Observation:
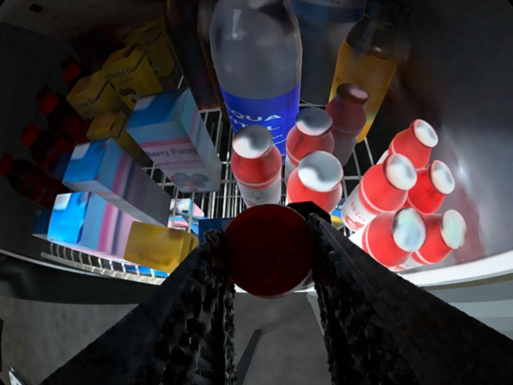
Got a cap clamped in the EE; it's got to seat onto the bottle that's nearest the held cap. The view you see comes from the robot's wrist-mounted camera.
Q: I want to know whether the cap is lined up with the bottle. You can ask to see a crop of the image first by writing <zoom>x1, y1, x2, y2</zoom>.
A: <zoom>200, 185, 400, 385</zoom>
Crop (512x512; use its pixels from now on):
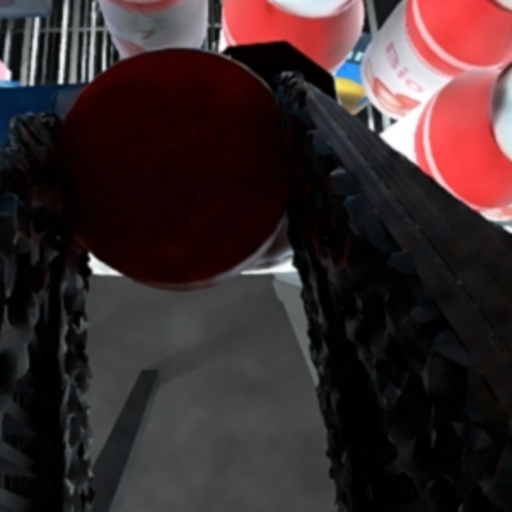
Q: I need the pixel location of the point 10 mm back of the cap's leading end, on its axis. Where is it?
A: (176, 168)
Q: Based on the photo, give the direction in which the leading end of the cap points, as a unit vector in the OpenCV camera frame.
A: [0.13, 0.45, 0.89]
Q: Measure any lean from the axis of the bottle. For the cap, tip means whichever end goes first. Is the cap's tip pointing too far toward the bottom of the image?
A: Yes
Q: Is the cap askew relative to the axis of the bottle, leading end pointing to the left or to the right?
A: Right
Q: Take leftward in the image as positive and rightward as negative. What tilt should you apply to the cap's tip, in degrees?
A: 2°
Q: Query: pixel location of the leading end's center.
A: (181, 182)
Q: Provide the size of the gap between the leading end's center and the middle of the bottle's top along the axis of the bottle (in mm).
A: 4
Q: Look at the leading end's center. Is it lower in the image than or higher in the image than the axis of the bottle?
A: Lower
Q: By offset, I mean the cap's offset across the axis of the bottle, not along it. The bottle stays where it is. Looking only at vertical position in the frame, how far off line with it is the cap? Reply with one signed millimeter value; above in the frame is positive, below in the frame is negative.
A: -11 mm
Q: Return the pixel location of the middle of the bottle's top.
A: (265, 111)
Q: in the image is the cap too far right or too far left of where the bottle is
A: too far left
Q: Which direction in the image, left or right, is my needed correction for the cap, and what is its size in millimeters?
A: Right, 13 mm
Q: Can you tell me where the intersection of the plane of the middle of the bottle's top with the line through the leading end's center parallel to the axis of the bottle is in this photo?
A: (182, 185)
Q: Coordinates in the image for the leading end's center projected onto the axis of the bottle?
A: (268, 105)
